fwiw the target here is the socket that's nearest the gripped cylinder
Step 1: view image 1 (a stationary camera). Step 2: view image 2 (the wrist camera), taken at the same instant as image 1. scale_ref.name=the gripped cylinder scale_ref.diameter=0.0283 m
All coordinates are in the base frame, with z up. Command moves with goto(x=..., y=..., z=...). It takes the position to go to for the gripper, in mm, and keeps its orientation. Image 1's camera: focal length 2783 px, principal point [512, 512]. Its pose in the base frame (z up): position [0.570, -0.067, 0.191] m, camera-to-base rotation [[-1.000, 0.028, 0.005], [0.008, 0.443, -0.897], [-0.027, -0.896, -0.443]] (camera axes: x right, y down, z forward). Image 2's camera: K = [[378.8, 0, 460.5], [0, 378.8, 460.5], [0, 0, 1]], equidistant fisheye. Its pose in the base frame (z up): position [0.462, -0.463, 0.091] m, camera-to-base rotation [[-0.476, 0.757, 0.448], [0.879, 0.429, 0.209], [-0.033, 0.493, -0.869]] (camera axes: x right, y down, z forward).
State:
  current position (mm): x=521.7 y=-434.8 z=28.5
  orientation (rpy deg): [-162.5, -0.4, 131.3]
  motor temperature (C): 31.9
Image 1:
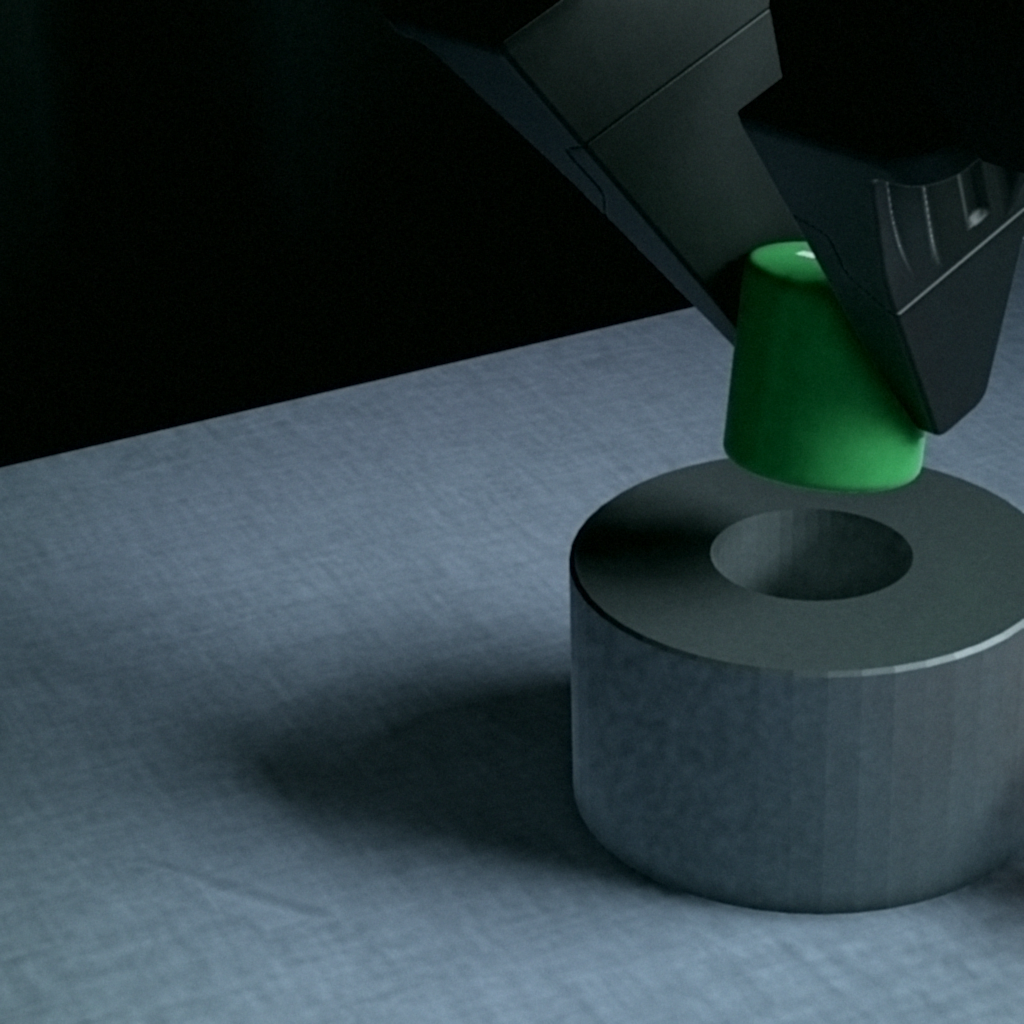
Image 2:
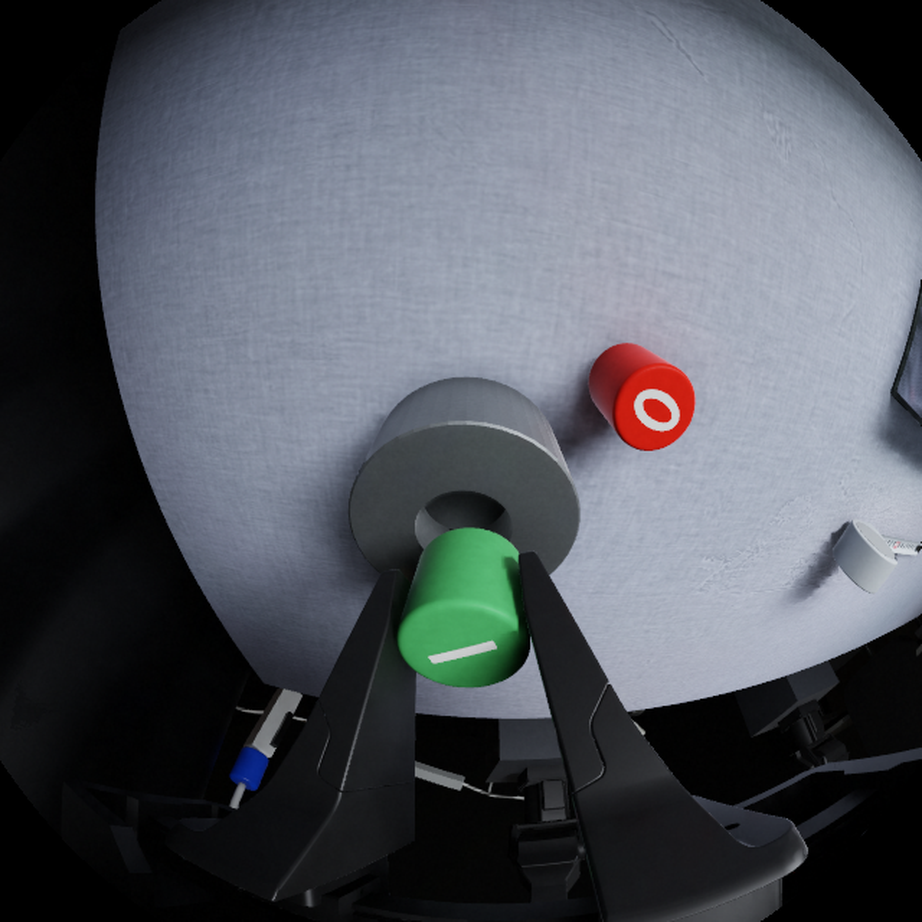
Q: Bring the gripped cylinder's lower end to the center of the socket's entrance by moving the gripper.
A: goto(x=522.4, y=-437.4, z=12.6)
